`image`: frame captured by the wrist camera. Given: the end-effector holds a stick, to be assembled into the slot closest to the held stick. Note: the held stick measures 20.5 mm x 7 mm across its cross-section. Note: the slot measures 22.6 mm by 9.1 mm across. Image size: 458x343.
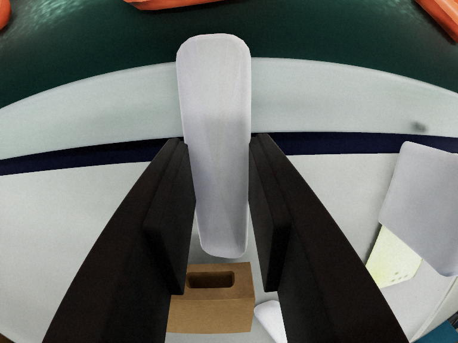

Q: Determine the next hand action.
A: Turn the stick 13° anticlockwise, as seen from its tail end. Shift the stick 8.2 mm to the left and 9.4 mm toward the viewer. Then slide it straight in.
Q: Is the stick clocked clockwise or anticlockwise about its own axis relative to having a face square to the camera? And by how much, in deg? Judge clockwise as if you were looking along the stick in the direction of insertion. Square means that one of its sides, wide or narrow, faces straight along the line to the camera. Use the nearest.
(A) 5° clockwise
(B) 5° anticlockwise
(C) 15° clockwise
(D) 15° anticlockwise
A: C
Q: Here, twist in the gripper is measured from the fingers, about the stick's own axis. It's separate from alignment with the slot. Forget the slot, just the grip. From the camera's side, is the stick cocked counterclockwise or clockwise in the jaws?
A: clockwise
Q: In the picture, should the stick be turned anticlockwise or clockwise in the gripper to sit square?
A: anticlockwise
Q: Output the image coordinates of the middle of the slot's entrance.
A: (209, 279)
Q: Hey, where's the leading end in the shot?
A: (224, 253)
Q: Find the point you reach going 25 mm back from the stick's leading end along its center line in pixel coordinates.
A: (221, 214)
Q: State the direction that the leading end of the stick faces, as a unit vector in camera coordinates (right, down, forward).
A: [0.03, 0.85, 0.53]
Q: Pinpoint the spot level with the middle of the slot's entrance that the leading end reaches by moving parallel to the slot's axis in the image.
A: (225, 261)
